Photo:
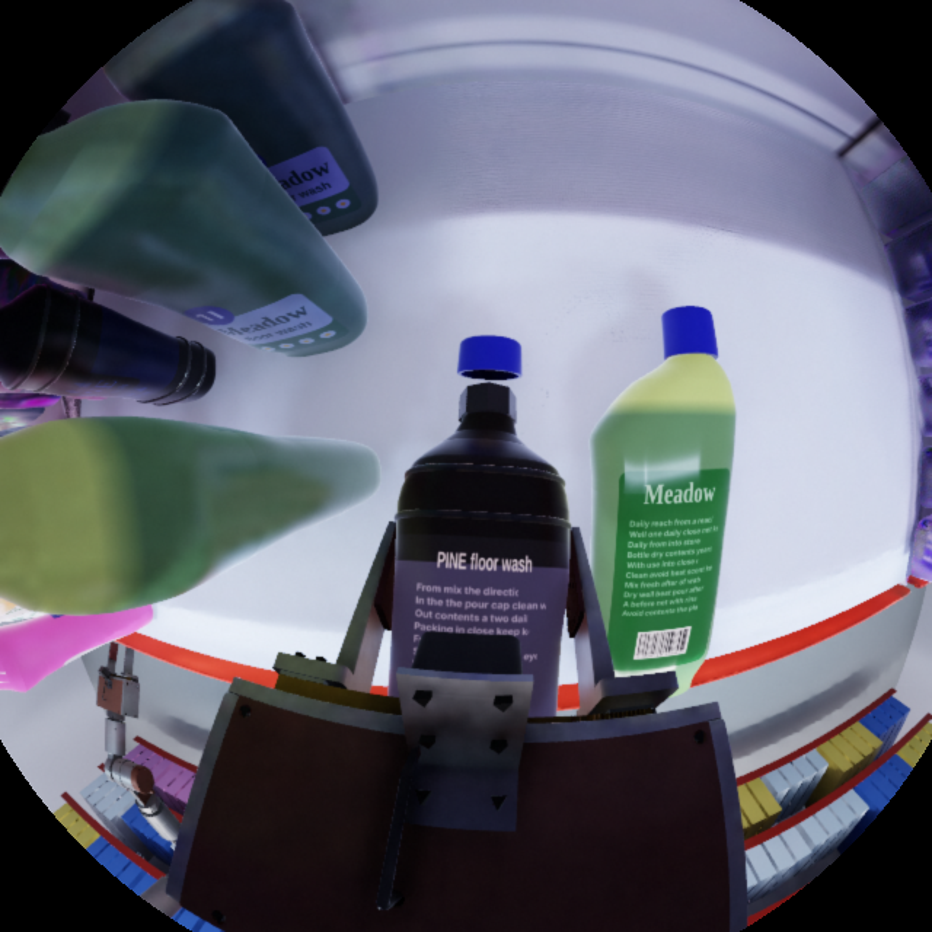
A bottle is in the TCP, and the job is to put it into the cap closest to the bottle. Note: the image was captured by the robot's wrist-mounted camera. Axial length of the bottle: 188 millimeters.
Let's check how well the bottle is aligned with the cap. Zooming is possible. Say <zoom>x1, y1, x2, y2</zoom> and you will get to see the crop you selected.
<zoom>370, 310, 660, 600</zoom>
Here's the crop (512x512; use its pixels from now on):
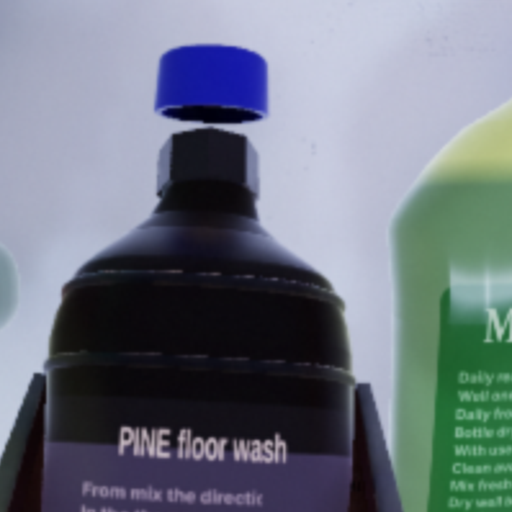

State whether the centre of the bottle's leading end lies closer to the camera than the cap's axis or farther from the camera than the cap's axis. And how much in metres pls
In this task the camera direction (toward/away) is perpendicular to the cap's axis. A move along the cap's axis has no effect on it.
Can't tell exactly from this view: probably between 0.009 m closer and 0.010 m farther. I'd look again from closer, or from another side.

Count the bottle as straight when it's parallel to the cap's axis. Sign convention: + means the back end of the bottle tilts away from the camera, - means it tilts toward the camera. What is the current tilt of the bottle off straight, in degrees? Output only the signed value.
-23

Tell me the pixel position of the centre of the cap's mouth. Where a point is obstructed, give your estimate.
(211, 115)

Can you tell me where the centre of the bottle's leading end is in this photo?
(208, 152)

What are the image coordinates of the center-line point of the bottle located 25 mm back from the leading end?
(205, 236)

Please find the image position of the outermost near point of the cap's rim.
(211, 105)

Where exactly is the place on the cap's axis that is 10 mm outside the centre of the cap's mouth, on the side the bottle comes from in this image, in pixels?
(210, 149)

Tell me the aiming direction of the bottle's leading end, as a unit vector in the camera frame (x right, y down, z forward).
[0.06, -0.95, 0.32]

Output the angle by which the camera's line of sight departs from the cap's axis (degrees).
80

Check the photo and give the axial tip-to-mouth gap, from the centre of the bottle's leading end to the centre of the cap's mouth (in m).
0.011

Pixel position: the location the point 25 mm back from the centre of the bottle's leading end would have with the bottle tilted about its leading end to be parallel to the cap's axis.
(205, 243)

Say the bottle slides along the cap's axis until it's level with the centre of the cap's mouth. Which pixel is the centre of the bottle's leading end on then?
(210, 111)

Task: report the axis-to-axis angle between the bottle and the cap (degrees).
23
